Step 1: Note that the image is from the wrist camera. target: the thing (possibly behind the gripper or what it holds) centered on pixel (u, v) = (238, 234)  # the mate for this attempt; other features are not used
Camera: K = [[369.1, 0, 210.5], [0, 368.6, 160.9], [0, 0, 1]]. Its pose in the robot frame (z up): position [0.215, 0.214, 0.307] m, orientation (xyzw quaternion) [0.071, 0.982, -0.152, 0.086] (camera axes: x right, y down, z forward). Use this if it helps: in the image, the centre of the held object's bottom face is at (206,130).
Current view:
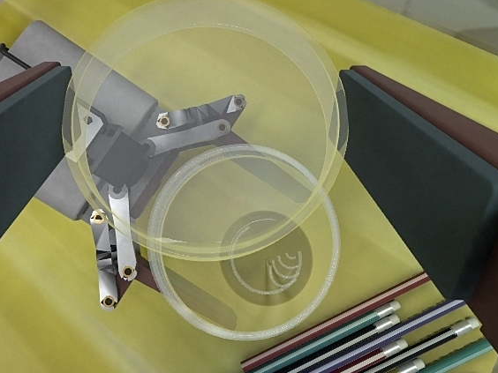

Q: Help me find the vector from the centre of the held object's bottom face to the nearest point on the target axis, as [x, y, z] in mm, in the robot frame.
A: [-1.7, 26.4, 0.0]
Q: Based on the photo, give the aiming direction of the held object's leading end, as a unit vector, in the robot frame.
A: [0.19, -0.03, -0.98]
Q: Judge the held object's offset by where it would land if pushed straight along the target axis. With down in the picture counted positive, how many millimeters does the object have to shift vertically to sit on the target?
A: 26.1 mm
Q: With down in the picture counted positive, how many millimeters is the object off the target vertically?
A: -26.1 mm
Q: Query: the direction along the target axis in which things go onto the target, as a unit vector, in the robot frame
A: [0.00, 0.00, -1.00]
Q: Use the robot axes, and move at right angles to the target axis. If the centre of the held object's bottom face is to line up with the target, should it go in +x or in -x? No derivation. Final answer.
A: -x
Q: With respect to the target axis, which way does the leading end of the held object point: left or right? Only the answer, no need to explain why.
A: Left
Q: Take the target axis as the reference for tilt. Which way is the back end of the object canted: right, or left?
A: It's canted right.
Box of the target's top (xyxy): [147, 143, 340, 339]
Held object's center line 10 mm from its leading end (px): (205,116)
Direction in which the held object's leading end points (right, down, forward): [0.00, 0.28, 0.96]
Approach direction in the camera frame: [0.19, 0.29, 0.94]
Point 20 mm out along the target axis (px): (229,227)
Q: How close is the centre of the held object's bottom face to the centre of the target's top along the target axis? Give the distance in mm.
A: Can't tell exactly when looking along the axis: roughly 26 to 40 mm. A look from the side would settle it.
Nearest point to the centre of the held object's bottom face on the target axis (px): (223,222)
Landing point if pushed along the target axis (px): (223,162)
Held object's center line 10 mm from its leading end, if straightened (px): (198,116)
